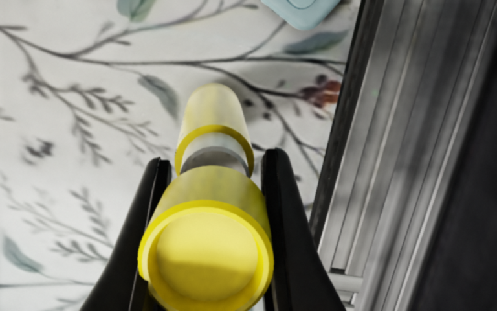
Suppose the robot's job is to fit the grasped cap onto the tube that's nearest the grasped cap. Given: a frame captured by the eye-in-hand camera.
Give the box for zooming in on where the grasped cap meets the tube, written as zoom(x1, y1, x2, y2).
zoom(130, 131, 310, 311)
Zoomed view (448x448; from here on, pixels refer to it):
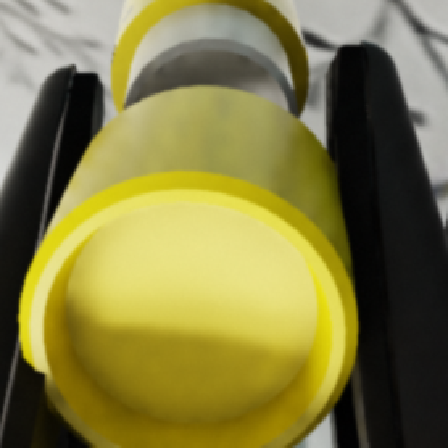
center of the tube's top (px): (211, 125)
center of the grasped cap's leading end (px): (207, 219)
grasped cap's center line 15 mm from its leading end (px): (195, 292)
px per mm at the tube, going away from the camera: 8.4
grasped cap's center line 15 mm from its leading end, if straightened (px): (207, 298)
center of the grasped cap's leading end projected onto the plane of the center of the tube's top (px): (206, 125)
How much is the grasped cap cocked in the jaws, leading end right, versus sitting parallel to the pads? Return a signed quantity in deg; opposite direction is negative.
1.2
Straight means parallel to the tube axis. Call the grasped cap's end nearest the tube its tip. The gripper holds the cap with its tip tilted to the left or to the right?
The tip is tilted to the right.
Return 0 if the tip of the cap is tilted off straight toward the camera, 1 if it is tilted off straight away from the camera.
1
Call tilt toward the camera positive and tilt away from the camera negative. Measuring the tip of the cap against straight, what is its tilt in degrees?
-2.1°
